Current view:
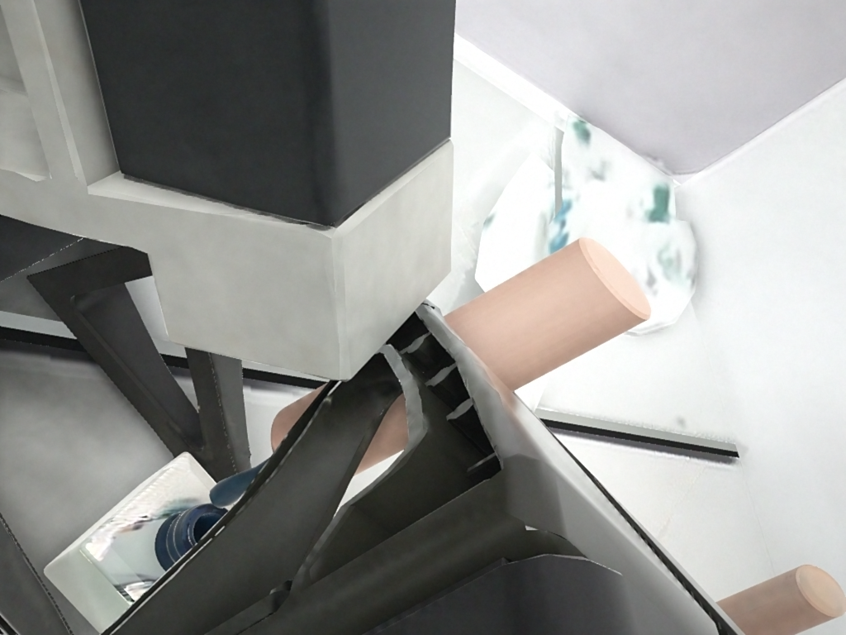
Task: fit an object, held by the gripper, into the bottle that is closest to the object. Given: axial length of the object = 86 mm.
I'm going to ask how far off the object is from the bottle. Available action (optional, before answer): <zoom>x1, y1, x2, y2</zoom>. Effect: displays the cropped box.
<zoom>130, 420, 280, 570</zoom>
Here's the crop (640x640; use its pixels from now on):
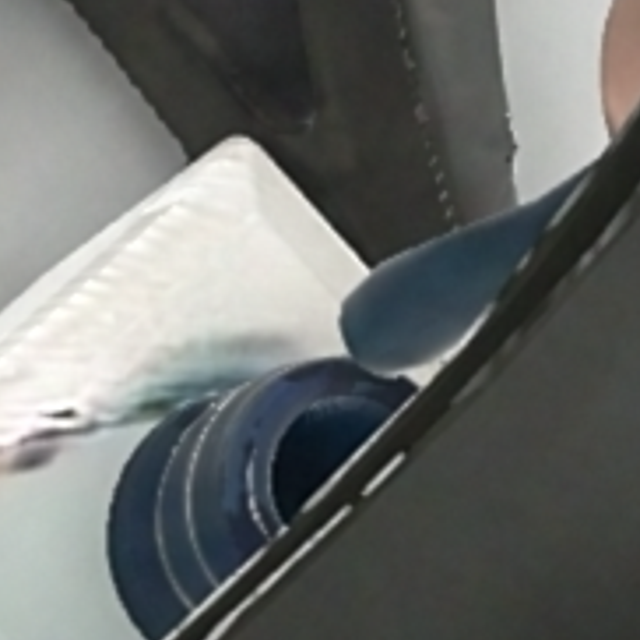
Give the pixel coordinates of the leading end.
(366, 335)
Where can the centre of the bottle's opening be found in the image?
(356, 476)
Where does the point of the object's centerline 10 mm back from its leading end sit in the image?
(511, 255)
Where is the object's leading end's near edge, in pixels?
(329, 355)
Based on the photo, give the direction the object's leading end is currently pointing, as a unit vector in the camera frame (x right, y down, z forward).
[-0.74, 0.45, 0.49]
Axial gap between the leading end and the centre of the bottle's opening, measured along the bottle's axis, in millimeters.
10.3 mm
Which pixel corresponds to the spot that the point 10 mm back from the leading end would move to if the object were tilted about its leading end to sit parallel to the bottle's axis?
(469, 274)
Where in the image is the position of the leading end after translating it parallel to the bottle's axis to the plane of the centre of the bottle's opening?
(270, 392)
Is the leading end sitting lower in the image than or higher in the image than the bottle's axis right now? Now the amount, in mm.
higher, 5.2 mm
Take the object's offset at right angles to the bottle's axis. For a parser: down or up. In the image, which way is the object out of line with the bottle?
up
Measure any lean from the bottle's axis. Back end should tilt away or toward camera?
toward
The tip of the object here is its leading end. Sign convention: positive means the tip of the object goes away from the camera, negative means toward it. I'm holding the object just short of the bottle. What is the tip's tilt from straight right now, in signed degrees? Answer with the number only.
-13
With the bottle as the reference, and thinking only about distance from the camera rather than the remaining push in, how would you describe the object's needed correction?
Further from the camera
